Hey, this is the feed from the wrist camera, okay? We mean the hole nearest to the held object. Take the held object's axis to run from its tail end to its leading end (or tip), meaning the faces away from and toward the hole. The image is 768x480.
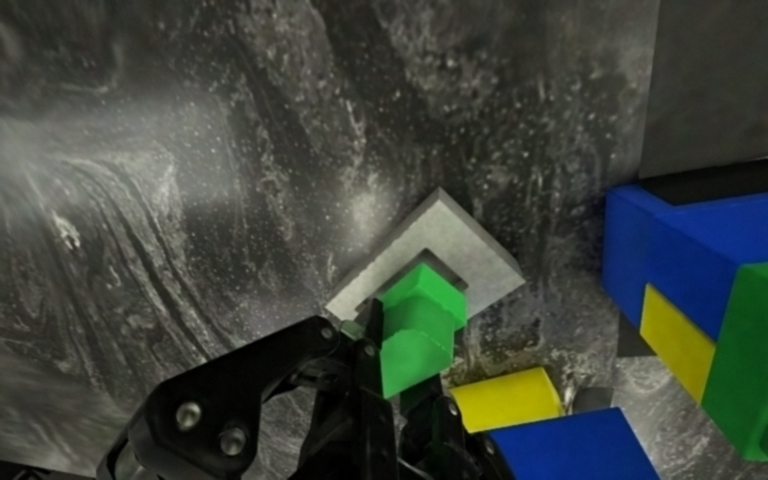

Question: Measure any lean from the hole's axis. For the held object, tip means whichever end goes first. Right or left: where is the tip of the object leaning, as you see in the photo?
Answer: right

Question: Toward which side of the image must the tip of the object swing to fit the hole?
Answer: Left

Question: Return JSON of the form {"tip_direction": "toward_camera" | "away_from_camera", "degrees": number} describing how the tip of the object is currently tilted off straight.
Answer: {"tip_direction": "toward_camera", "degrees": 5}

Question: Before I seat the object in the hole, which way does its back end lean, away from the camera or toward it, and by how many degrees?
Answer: Away from the camera, by 5 degrees.

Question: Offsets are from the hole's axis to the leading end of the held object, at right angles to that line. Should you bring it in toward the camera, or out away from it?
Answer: Out away from it

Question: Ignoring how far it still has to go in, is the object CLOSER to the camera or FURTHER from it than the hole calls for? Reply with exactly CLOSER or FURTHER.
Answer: CLOSER

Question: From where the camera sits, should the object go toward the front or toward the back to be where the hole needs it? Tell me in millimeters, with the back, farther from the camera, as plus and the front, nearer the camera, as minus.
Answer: +2.2 mm

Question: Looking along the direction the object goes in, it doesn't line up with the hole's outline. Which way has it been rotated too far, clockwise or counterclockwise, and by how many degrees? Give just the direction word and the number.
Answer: counterclockwise 2
